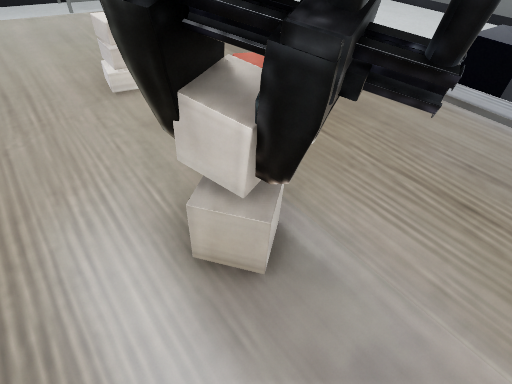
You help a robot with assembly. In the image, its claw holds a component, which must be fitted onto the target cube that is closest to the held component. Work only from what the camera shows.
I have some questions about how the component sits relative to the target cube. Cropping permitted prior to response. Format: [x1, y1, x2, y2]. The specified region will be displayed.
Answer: [80, 0, 340, 260]
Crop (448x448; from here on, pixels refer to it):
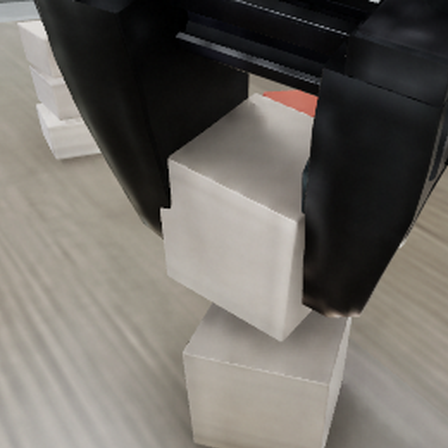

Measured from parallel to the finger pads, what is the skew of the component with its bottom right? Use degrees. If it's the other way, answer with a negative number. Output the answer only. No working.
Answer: 0

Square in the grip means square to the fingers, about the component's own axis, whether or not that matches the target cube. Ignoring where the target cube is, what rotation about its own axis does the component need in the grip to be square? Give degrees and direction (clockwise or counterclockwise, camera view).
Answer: 7° counterclockwise

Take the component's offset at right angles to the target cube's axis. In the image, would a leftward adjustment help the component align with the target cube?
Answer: No

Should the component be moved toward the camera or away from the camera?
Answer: toward the camera

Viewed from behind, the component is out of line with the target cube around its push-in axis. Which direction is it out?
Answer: Clockwise

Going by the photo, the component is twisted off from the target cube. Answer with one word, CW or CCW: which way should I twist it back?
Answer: CCW

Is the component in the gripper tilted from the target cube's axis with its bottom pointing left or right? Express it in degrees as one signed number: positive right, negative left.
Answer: -3

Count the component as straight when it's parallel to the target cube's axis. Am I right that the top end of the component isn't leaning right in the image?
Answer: No

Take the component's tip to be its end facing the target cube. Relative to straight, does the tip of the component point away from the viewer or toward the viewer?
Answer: away

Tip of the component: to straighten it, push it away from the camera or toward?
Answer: Toward
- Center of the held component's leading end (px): [264, 270]
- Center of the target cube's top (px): [275, 319]
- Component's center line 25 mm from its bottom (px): [272, 166]
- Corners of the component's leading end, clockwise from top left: [166, 276], [251, 211], [355, 264], [281, 343]
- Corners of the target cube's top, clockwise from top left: [231, 268], [356, 291], [329, 385], [180, 352]
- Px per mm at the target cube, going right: 4.9
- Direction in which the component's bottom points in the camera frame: [-0.11, 0.65, 0.75]
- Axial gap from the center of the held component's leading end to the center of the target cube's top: 4.9 mm
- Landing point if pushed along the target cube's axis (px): [264, 288]
